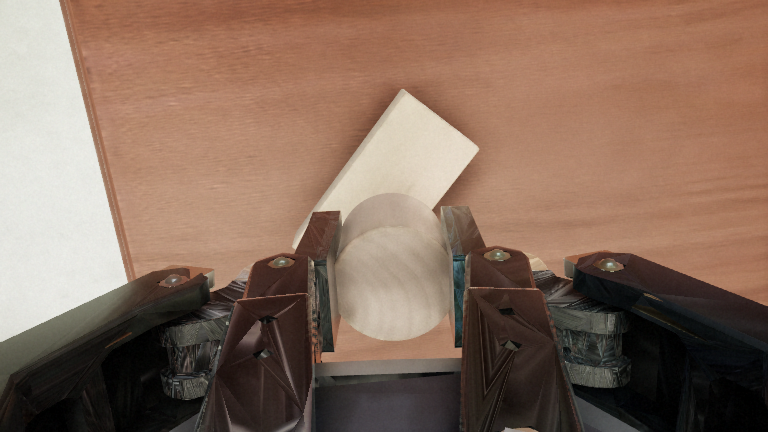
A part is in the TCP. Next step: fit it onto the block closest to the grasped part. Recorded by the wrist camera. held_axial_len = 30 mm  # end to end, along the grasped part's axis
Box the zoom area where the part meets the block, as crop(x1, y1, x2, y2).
crop(200, 62, 570, 432)
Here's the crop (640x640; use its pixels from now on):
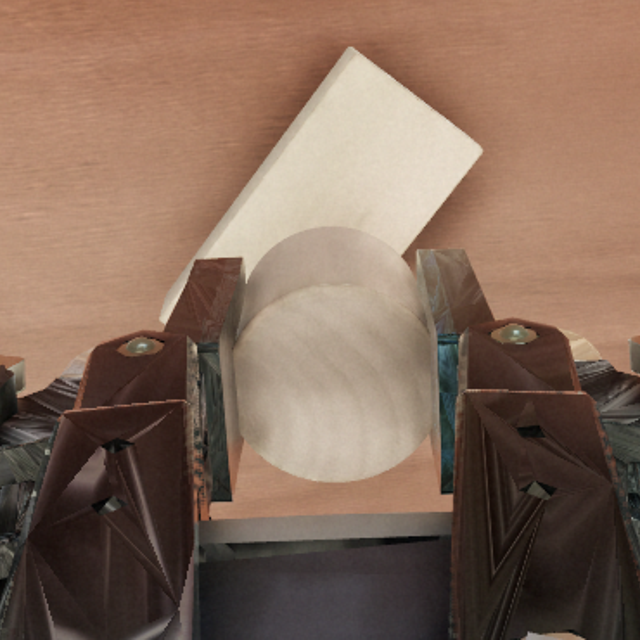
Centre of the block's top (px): (319, 237)
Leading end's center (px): (331, 311)
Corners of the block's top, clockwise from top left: (357, 51), (486, 150), (285, 404), (156, 321)
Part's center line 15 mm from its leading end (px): (332, 346)
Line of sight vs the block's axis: 16°
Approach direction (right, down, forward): [-0.07, -0.30, 0.95]
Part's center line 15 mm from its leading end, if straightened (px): (339, 347)
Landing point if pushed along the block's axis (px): (322, 269)
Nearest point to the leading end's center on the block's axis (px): (328, 275)
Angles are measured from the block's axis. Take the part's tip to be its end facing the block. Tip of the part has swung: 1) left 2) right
2
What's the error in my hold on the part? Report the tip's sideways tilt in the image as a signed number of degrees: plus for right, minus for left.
4°
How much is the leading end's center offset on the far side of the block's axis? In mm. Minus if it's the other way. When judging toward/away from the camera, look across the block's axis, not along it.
+6.0
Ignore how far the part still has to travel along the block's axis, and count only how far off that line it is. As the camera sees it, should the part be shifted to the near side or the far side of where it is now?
the near side
